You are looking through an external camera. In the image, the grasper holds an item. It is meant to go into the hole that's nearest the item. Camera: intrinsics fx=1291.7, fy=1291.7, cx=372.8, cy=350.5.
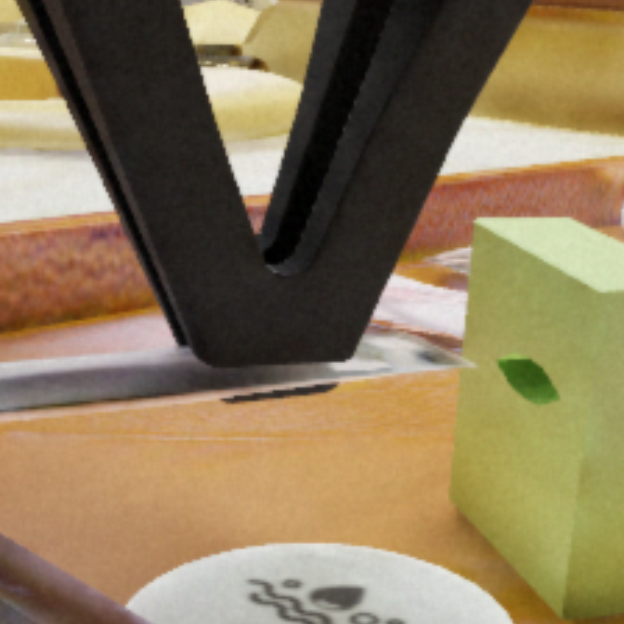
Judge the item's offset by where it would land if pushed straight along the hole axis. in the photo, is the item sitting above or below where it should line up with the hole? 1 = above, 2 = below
1
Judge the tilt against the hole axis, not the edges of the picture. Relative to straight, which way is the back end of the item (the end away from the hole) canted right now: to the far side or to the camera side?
Camera side
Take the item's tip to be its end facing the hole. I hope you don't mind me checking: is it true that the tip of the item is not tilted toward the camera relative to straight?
Yes
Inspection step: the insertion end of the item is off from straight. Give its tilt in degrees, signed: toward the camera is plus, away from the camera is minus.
-6°
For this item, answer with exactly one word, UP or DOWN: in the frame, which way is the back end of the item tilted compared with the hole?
DOWN
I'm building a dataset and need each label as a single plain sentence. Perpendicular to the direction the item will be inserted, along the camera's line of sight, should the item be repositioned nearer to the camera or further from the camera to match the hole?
It should be repositioned further from the camera.
